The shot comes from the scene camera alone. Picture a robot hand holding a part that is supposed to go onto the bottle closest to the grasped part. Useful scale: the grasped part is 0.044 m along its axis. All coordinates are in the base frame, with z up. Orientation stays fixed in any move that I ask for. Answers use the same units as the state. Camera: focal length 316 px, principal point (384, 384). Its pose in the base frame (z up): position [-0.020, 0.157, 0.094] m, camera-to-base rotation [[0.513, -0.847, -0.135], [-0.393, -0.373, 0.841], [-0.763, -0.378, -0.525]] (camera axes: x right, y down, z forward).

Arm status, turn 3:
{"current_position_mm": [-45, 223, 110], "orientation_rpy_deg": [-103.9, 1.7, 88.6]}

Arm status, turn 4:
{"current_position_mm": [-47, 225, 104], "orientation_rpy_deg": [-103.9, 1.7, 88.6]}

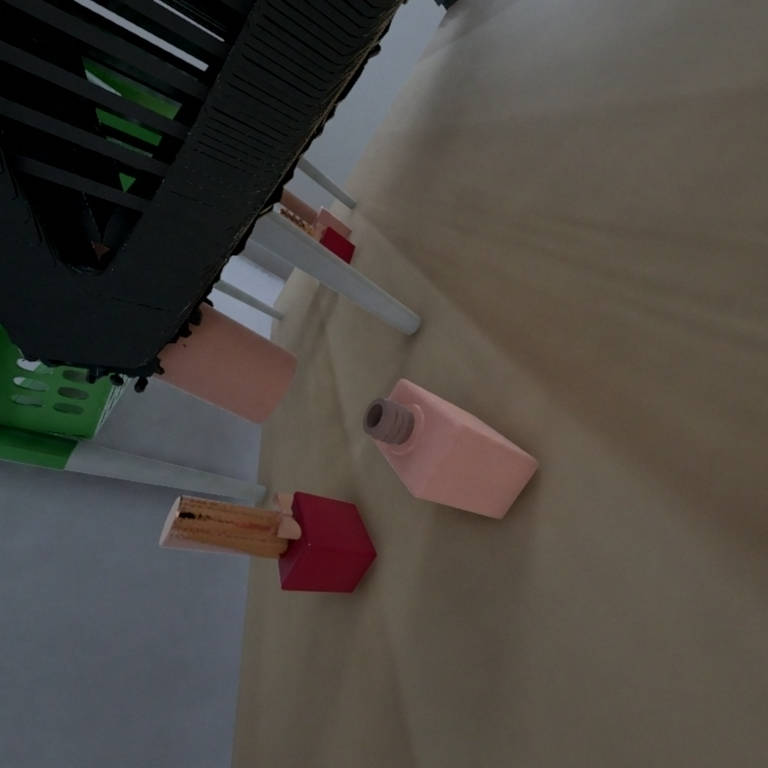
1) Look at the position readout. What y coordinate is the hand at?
225
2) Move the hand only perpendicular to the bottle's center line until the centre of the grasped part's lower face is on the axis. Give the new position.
[-44, 225, 104]
